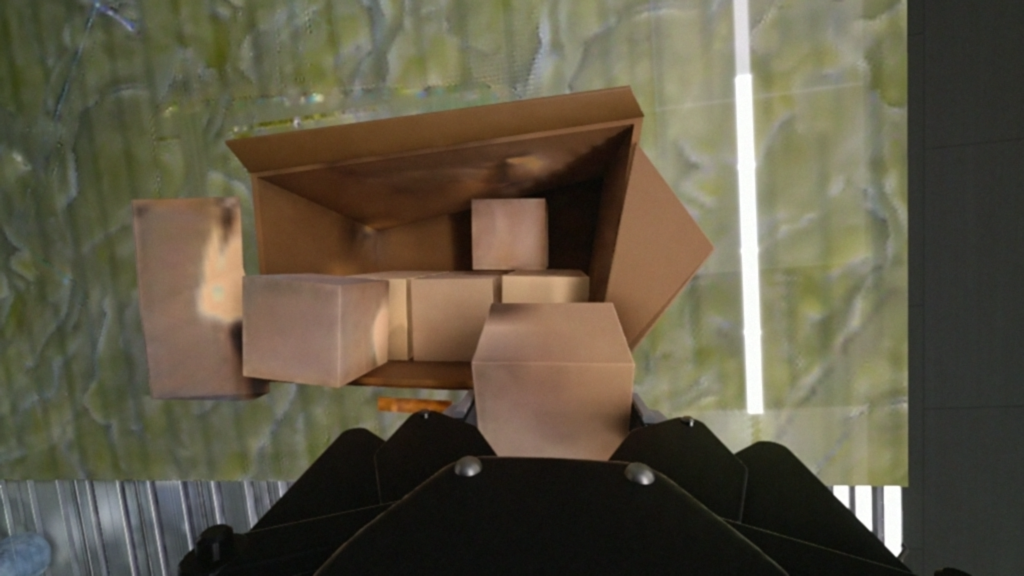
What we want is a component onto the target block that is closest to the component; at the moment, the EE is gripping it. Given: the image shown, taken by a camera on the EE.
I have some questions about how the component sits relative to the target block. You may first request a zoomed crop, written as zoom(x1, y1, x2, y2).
zoom(390, 220, 640, 470)
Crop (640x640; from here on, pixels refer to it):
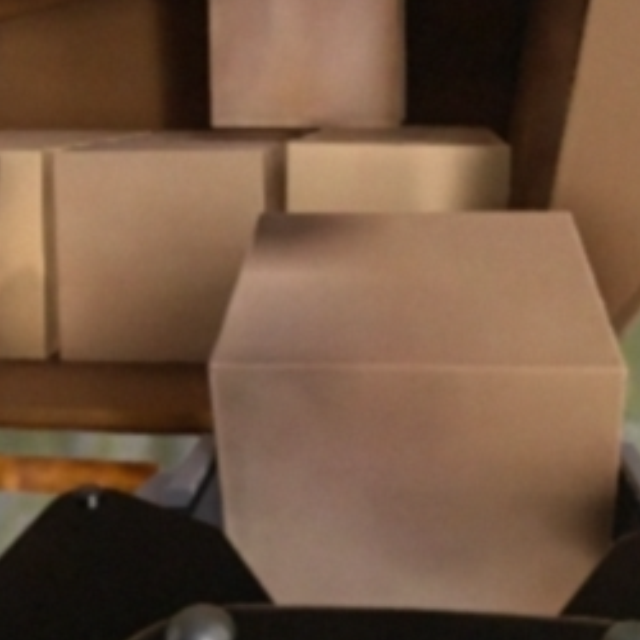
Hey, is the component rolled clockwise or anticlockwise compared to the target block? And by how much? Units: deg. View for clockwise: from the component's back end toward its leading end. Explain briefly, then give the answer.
Across its leading end, its midline runs from [267, 336] to [562, 339]
Matched to the target block, that would run from [267, 333] to [562, 342]
So it's rolled about 2° anticlockwise
So: 2 degrees anticlockwise
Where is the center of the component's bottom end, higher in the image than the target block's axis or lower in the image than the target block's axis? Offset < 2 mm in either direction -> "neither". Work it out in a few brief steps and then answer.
Leading end at [413, 338], target block at [394, 253]
Gap along the axis ≈ 47.0 mm
Pushed straight on, it lands at [417, 290]
Its miss has a component of 36.3 px toward the bottom of the picture
Scale that way ≈ 3.9 px/mm
Offset = 36.3 / 3.9 = 9.3 mm
So: Lower
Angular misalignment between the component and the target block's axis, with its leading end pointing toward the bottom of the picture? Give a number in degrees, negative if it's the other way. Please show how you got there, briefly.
Leading end at [413, 338]
50 mm back along its center line: [414, 503]
If it were straight, that would be at [406, 419]
The difference has a component of 88.5 px toward the bottom of the picture
At about 6.12 px/mm, that's 88.5 / 6.12 = 14.5 mm
Its back end leans asin(14.5 / 50) = 17° that way, so its leading end points toward the top of the picture
So: -17
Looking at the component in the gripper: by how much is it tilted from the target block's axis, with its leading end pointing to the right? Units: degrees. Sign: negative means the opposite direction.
-1
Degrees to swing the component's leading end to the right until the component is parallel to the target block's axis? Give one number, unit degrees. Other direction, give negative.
1
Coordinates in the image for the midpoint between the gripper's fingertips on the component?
[414, 482]
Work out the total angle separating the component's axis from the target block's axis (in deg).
17
